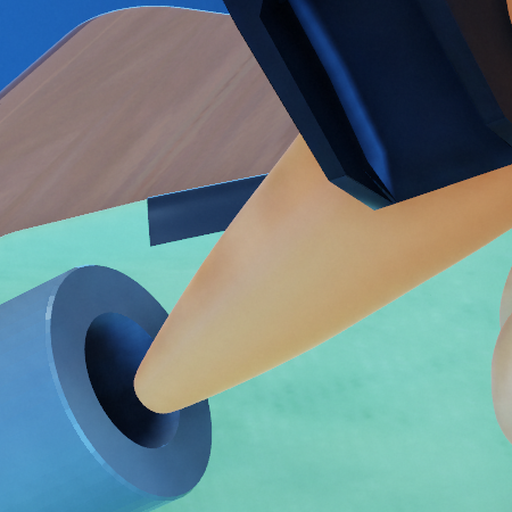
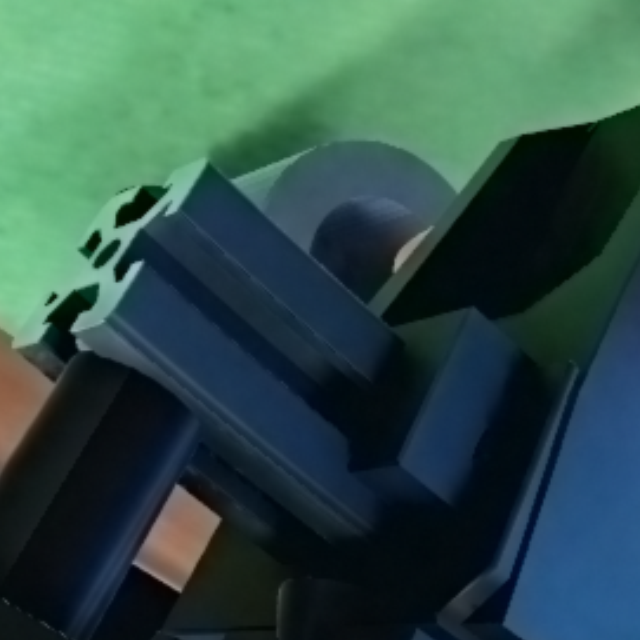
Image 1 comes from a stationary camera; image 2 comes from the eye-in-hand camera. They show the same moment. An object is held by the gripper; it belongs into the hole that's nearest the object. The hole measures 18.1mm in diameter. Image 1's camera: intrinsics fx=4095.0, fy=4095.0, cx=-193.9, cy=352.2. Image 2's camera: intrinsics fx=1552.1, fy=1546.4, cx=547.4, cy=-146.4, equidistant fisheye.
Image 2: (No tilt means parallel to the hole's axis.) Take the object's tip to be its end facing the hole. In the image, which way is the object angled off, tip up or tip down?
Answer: Tip up
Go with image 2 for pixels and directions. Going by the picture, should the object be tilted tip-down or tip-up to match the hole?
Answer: tip-down
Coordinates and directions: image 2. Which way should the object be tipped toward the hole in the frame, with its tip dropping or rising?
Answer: dropping
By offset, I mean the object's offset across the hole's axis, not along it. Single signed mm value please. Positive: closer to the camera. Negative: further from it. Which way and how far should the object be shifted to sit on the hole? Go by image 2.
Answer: 3.3
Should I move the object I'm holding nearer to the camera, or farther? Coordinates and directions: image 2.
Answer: I should move it nearer.
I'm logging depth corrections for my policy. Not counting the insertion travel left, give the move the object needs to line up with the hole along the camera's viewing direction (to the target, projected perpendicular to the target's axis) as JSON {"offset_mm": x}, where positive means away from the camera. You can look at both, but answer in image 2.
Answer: {"offset_mm": -3.3}
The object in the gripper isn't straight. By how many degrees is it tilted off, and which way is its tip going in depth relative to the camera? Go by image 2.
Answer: 10°, tip away from the camera
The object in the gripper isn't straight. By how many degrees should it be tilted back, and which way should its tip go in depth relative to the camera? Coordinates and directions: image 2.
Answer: 10°, tip toward the camera
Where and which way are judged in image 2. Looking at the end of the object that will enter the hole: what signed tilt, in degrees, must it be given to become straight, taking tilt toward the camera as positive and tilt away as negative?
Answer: 10°
